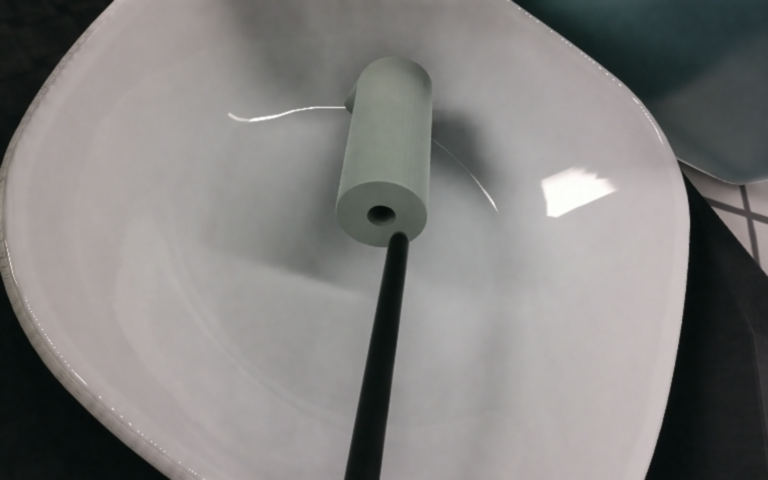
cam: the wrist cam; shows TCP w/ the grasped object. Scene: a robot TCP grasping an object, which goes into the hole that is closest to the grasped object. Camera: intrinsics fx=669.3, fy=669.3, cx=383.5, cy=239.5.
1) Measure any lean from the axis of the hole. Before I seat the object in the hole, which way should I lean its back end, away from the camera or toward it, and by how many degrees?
Away from the camera, by 2 degrees.
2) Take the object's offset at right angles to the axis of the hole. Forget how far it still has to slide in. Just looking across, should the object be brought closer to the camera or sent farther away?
closer
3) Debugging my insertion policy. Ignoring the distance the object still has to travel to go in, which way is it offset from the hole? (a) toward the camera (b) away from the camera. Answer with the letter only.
b
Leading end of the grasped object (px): (400,235)
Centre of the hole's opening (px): (381,216)
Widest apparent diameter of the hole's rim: 29 px
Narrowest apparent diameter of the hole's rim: 21 px
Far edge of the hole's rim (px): (380,226)
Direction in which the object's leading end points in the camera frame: [0.13, -0.69, 0.71]
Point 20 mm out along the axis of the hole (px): (372,302)
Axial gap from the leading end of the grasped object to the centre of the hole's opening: 2.8 mm
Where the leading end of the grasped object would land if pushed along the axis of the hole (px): (401,224)
